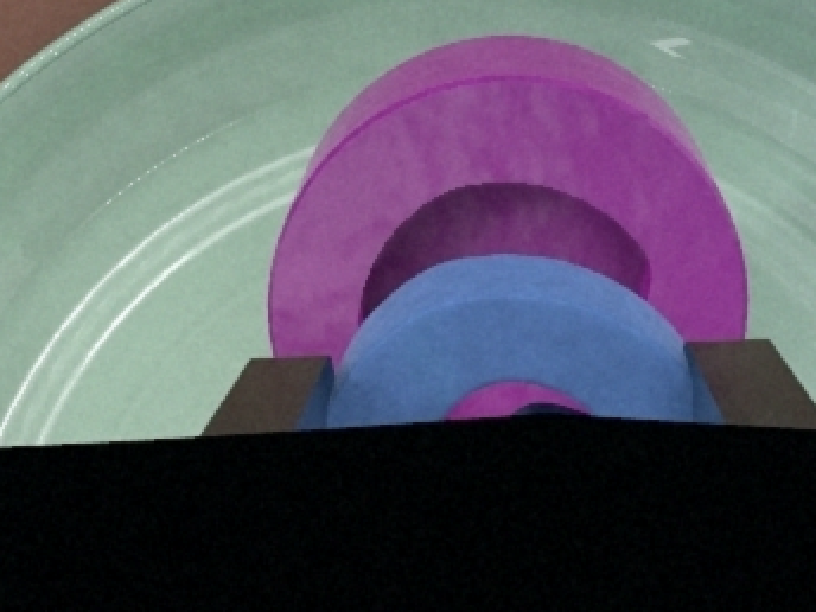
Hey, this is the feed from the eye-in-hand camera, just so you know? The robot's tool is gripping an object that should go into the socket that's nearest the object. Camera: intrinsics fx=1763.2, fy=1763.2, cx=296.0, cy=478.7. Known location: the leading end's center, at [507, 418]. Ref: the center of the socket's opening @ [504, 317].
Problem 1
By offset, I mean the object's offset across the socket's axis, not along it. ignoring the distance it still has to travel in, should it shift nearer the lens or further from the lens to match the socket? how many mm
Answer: further from the lens, 6.0 mm
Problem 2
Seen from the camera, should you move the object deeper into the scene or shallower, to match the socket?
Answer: Deeper
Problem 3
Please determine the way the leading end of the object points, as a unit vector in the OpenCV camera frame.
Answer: [0.10, -0.39, 0.92]
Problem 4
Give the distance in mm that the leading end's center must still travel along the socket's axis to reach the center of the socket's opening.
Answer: 47.0 mm
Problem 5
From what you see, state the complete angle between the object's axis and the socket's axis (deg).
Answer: 0°
